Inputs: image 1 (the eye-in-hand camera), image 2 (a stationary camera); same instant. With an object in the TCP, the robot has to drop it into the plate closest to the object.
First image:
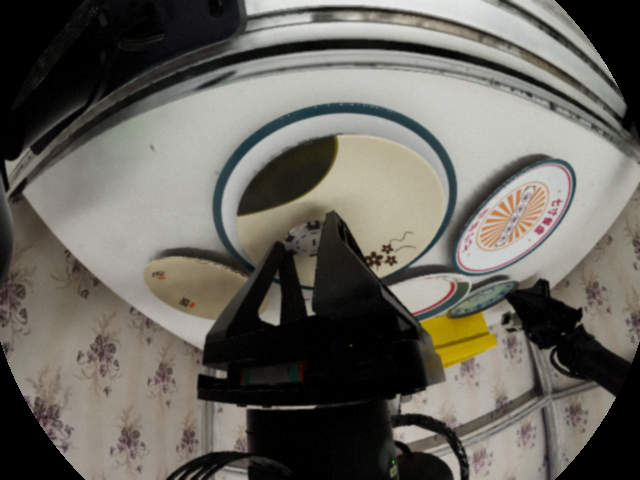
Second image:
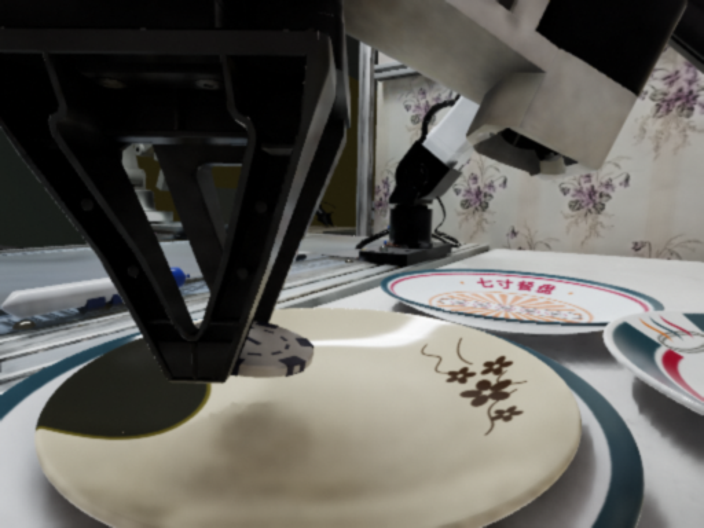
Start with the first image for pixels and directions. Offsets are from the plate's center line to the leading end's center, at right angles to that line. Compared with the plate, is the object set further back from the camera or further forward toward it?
Further forward

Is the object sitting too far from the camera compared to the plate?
No

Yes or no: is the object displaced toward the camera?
Yes

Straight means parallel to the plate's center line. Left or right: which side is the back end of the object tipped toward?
Right

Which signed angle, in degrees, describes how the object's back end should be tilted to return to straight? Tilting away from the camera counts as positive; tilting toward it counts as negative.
-9°

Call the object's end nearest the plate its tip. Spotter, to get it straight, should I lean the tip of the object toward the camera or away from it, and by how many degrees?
Away from the camera, 9°

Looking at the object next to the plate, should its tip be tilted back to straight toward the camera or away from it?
Its tip should be tilted back away from the camera.

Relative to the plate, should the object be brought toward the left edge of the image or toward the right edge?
It should be brought toward the right edge.

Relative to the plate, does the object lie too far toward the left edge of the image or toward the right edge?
It lies too far toward the left edge.
